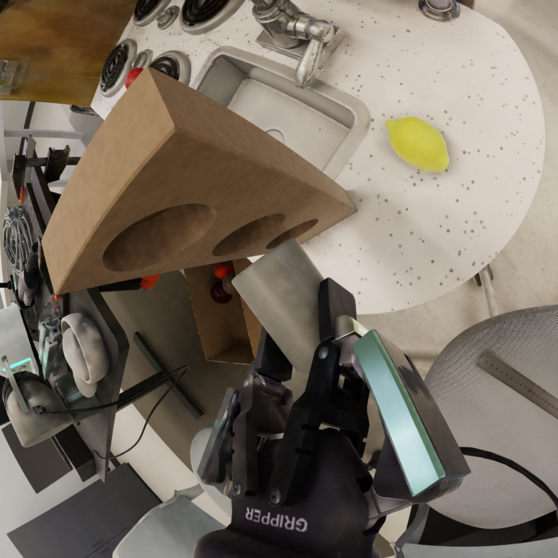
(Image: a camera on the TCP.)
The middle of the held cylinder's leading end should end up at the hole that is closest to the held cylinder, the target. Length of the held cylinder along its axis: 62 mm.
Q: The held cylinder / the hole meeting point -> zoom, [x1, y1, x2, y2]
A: [150, 200, 370, 420]
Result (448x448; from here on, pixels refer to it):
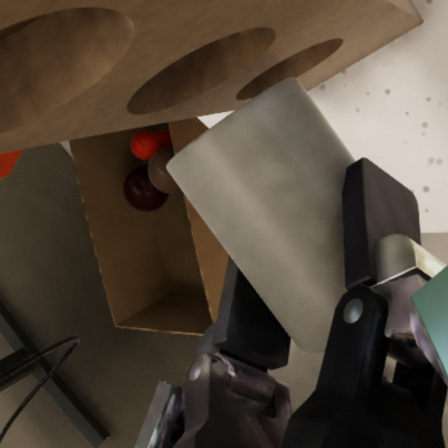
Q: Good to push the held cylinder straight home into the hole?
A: Not yet. Swing the held cylinder's tail end 8° left and 4° to the near side, pivoting on its leading end. Move the held cylinder 6.0 mm to the near side. Then push it straight in.
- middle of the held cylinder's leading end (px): (229, 120)
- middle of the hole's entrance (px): (202, 73)
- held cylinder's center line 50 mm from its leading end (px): (336, 270)
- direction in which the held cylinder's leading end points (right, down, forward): [-0.58, -0.81, -0.01]
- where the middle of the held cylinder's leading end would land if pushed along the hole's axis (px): (206, 77)
